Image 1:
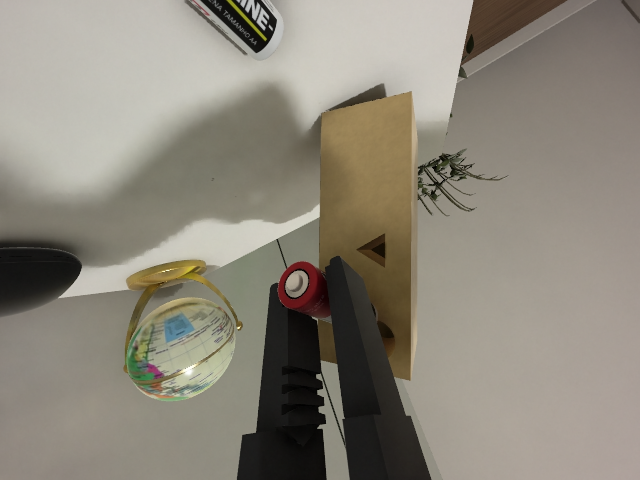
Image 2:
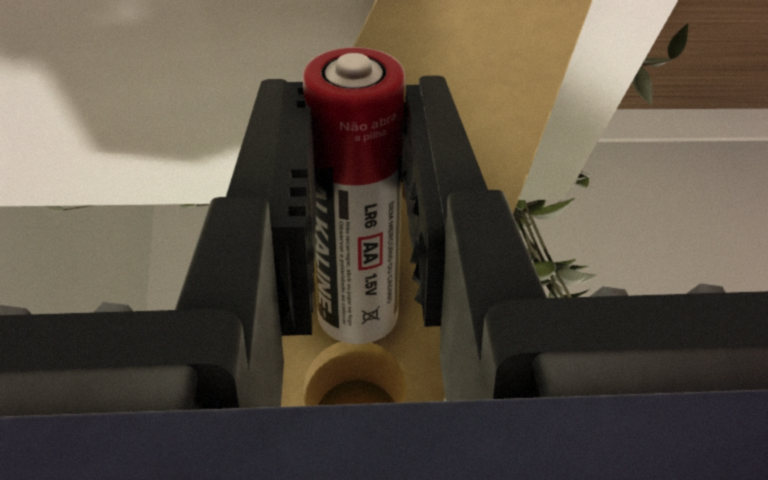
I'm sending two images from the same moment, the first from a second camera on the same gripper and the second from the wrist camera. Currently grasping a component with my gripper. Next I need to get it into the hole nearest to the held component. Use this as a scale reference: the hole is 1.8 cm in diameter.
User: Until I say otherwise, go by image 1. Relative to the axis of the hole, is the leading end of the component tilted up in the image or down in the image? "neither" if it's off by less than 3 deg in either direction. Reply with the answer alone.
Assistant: Down
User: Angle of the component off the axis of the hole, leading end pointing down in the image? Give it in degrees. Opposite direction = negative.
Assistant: 23
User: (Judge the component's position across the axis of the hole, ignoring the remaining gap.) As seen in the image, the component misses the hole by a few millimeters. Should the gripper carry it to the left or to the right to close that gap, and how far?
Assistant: To the right, 3.6 mm
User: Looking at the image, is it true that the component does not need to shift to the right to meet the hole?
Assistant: No
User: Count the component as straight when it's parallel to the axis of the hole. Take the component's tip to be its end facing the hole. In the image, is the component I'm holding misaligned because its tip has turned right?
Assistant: Yes
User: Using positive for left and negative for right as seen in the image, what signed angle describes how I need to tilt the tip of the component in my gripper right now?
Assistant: 9°
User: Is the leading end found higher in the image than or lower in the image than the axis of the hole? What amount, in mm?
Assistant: Higher, 11.1 mm
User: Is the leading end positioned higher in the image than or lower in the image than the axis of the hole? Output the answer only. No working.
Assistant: Higher
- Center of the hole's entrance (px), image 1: [374, 339]
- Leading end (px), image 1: [363, 316]
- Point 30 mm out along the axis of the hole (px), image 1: [355, 370]
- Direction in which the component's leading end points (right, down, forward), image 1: [0.52, 0.43, 0.74]
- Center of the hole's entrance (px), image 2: [354, 389]
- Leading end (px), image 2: [357, 316]
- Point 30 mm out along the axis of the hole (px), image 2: [351, 341]
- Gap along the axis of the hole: 5.3 mm
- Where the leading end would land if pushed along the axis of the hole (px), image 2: [358, 325]
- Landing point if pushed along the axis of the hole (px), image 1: [366, 313]
